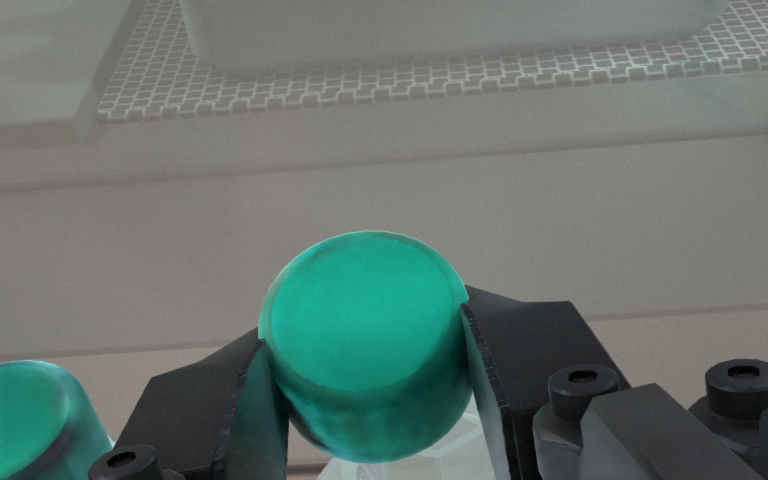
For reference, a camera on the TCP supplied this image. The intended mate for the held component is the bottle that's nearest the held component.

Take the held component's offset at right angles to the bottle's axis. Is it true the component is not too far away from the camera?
Yes
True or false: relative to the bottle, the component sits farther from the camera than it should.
False
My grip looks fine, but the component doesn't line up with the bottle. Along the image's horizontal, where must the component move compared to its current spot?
To the right of it.
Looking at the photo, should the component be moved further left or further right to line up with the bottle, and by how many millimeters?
Further right, 7.0 mm
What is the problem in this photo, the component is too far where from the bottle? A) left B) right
A
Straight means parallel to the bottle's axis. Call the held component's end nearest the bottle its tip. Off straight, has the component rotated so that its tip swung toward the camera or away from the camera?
Away from the camera
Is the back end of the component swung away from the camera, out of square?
No
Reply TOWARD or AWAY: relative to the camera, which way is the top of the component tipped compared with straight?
TOWARD
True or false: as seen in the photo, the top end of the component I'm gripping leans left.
True
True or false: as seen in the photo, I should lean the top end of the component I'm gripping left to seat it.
False
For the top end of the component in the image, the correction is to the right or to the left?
right
